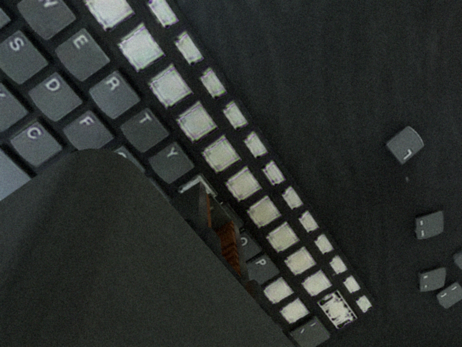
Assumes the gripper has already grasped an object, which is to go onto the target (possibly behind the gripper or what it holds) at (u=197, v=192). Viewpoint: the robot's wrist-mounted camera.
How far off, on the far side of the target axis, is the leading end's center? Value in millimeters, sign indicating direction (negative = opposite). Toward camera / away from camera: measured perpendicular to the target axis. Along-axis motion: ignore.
-3
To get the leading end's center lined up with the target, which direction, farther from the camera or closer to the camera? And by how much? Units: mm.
Farther, 3 mm
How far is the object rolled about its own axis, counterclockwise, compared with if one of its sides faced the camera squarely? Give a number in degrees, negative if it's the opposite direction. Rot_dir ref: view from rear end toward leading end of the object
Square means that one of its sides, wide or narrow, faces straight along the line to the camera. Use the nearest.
33
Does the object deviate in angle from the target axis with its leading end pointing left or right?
Right
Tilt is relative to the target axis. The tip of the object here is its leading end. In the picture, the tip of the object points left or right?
right
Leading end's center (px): x=205, y=215
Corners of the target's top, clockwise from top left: x=176, y=189, x=201, y=173, x=218, y=194, x=194, y=210
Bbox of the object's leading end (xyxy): [179, 192, 232, 237]
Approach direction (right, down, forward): [-0.19, -0.44, 0.88]
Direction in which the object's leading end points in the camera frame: [-0.07, -0.46, 0.89]
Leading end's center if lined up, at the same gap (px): x=205, y=222
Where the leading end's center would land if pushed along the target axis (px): x=198, y=186
